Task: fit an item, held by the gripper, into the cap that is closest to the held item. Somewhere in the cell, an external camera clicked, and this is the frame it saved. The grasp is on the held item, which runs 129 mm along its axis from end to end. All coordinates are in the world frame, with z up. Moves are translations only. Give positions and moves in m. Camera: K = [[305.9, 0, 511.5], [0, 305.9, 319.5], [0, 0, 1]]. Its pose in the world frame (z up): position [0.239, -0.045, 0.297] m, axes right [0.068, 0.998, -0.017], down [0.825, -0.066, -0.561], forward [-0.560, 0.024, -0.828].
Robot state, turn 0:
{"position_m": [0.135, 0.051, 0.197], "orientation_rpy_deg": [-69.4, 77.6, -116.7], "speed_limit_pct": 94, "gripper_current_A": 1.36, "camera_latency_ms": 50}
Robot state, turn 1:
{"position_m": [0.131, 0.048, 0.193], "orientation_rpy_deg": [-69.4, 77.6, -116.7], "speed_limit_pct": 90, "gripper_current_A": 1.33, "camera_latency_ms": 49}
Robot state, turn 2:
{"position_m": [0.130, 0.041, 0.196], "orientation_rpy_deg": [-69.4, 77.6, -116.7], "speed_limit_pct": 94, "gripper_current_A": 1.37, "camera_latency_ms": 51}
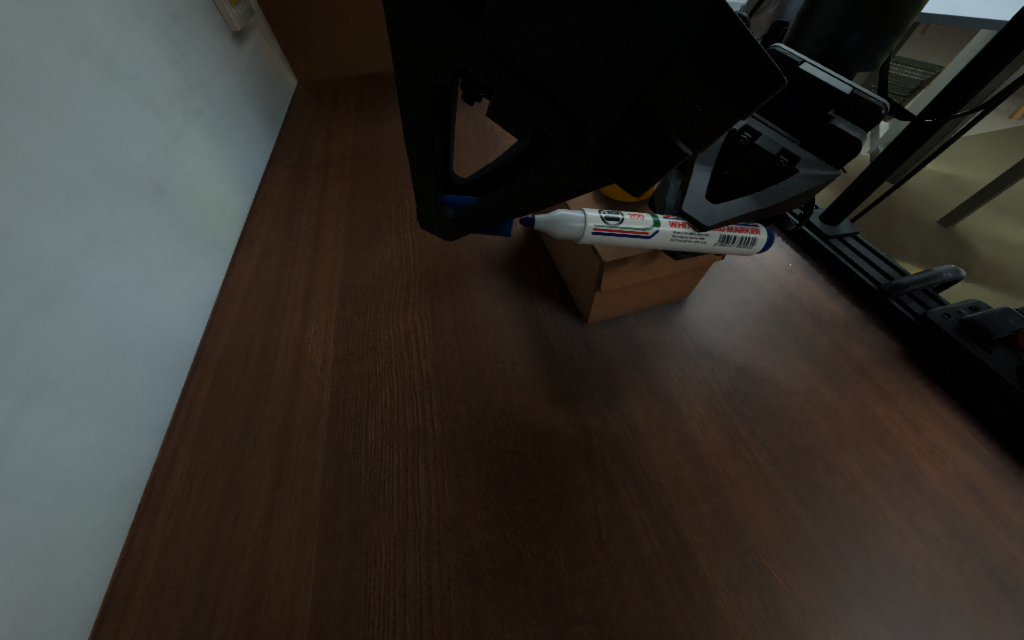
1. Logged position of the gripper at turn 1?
[0.131, 0.048, 0.193]

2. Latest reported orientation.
[-69.4, 77.6, -116.7]

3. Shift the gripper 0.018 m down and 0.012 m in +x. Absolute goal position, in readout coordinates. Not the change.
[0.142, 0.041, 0.178]
